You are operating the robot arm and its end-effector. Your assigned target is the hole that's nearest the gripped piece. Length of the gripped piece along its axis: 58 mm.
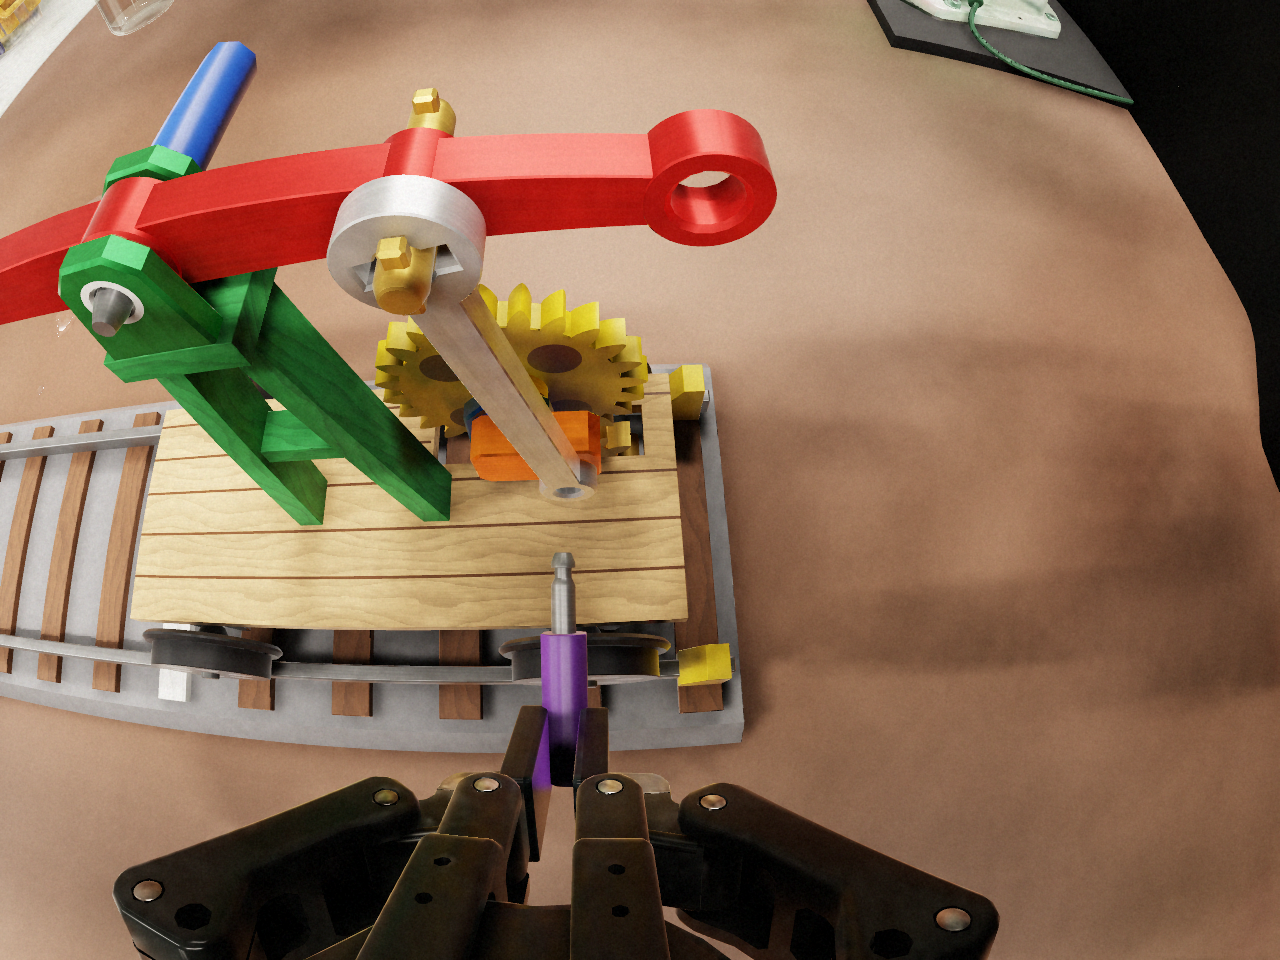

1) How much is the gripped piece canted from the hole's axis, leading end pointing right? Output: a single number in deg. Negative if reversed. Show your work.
Leading end at [563, 552]
50 mm back along its center line: [566, 751]
If it were straight, that would be at [570, 759]
The difference has a component of 4.0 px left
At about 4.17 px/mm, that's 4.0 / 4.17 = 1.0 mm
Its back end leans asin(1.0 / 50) = 1° that way, so its leading end points right
Answer: +1

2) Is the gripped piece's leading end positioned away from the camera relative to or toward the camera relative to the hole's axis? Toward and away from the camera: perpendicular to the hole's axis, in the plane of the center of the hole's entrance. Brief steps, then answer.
Leading end at [563, 552], hole at [568, 492]
Gap along the axis ≈ 16.8 mm
Pushed straight in, it lands at [561, 488]
Its miss has a component of 4.7 px toward the camera
Scale that way ≈ 1.32 px/mm
Offset = 4.7 / 1.32 = 3.6 mm
Answer: toward

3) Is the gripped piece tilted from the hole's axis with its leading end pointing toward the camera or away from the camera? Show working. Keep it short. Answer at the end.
If it were straight, the gripped piece would be seen about 76° from end-on
It's seen about 89° from end-on
Its back end leans 89 - 76 = 13° away from the camera, so its leading end points toward the camera
Answer: toward

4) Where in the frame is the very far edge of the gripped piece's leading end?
[563, 552]

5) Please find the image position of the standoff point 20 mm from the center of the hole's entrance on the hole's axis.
[570, 568]

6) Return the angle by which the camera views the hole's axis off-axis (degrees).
71°

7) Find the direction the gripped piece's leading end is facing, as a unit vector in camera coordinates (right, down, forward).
[-0.01, -0.99, 0.13]
